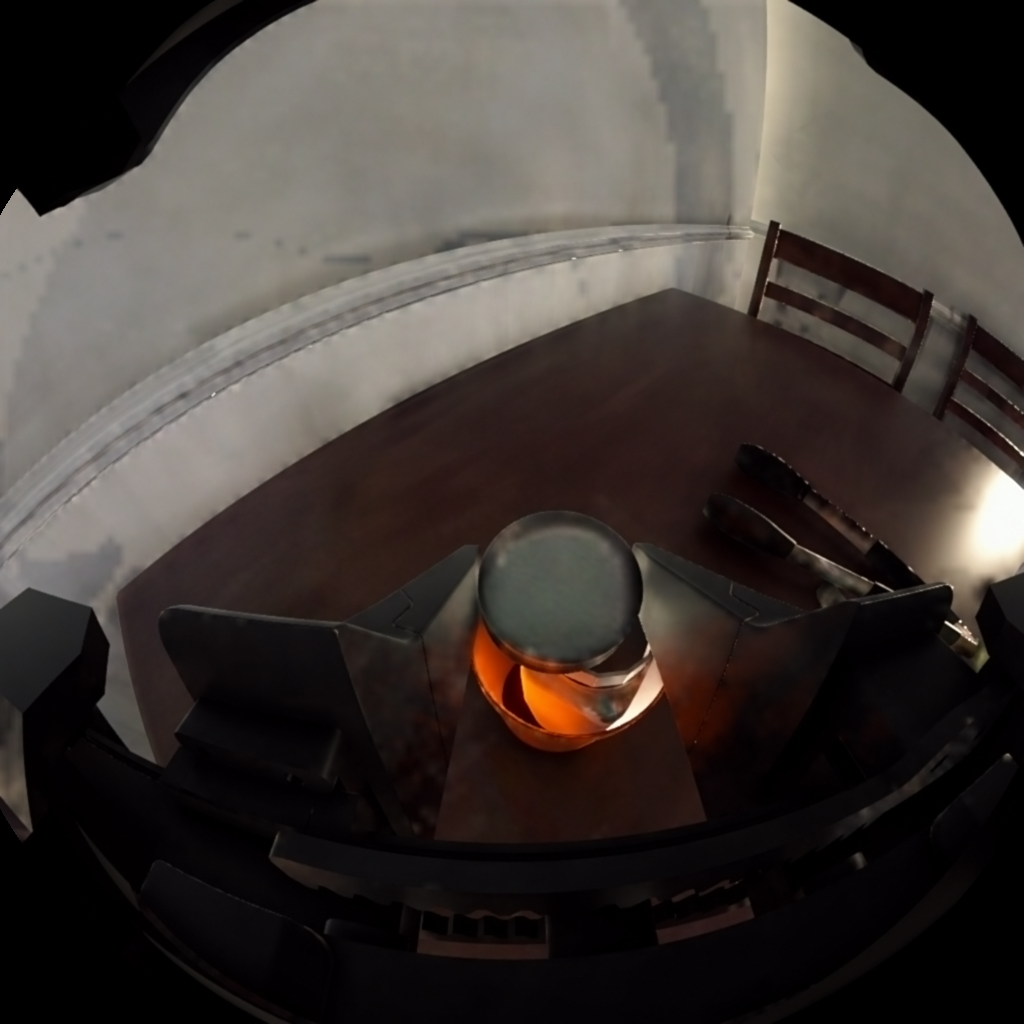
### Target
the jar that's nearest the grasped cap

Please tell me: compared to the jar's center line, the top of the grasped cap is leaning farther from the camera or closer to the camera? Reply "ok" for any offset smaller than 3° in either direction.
Closer
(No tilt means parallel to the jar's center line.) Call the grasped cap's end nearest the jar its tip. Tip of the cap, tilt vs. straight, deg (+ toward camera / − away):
-7.6°
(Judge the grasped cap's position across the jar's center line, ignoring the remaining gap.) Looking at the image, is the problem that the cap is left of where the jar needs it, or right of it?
It's left of it.
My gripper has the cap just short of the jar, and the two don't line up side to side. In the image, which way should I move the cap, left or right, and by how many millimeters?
Right, 15 mm
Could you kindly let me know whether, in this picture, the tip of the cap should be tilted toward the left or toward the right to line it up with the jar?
The tip should be tilted toward the right.
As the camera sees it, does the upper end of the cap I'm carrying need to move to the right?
No
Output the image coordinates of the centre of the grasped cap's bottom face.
(557, 598)
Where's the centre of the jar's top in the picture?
(604, 623)
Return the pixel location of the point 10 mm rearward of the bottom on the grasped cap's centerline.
(561, 584)
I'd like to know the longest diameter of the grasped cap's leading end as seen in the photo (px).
153 px
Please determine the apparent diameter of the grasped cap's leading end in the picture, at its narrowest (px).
141 px
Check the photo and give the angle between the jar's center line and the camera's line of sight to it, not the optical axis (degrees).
28.4°
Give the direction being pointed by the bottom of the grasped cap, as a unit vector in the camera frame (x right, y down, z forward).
[0.00, 0.56, 0.83]
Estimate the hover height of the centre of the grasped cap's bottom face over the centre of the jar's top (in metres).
0.016 m
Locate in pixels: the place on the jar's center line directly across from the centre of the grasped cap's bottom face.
(614, 597)
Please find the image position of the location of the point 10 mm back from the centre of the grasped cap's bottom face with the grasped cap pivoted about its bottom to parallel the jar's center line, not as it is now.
(560, 579)
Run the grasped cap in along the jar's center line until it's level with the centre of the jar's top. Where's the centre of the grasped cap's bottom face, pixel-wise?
(553, 625)
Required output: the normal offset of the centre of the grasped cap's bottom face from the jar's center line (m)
0.016 m
